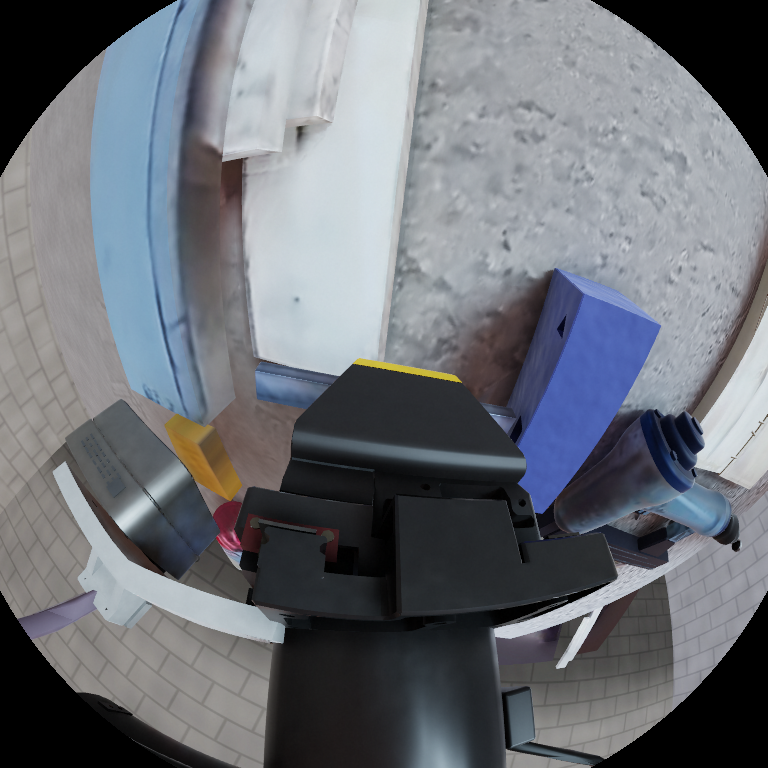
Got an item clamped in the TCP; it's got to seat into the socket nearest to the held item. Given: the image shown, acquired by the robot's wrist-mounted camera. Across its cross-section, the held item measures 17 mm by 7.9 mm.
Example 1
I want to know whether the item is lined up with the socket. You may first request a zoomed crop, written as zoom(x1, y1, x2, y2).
zoom(460, 380, 560, 480)
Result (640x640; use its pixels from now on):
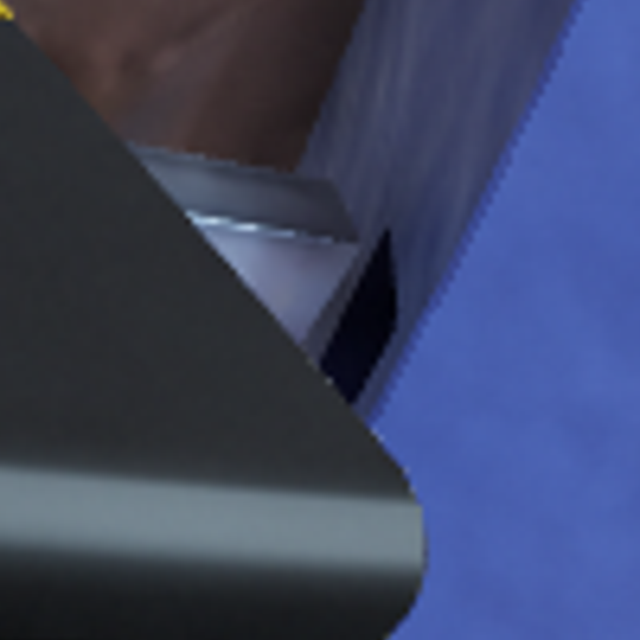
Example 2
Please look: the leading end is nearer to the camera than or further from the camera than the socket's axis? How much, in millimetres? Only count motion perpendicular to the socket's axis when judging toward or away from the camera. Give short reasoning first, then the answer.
Leading end at (304, 289), socket at (344, 367)
Gap along the axis ≈ 3.8 mm
Pushed straight in, it lands at (348, 300)
Its miss has a component of 13.1 px further from the camera
Scale that way ≈ 3.36 px/mm
Offset = 13.1 / 3.36 = 3.9 mm
=> further, 3.9 mm
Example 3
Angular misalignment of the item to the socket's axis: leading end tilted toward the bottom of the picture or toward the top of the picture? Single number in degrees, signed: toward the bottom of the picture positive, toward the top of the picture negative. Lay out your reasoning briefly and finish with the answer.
Leading end at (304, 289)
10 mm back along its center line: (196, 271)
If it were straight, that would be at (187, 259)
The difference has a component of 10.3 px toward the bottom of the picture
At about 12.92 px/mm, that's 10.3 / 12.92 = 0.8 mm
Its tail end leans asin(0.8 / 10) = 5° that way, so its leading end points toward the top of the picture
=> -5
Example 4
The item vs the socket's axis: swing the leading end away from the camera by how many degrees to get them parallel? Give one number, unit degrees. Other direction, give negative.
-17
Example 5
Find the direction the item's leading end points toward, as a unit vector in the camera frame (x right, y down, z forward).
[0.98, 0.18, 0.11]
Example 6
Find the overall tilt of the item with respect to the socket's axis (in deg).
17 deg
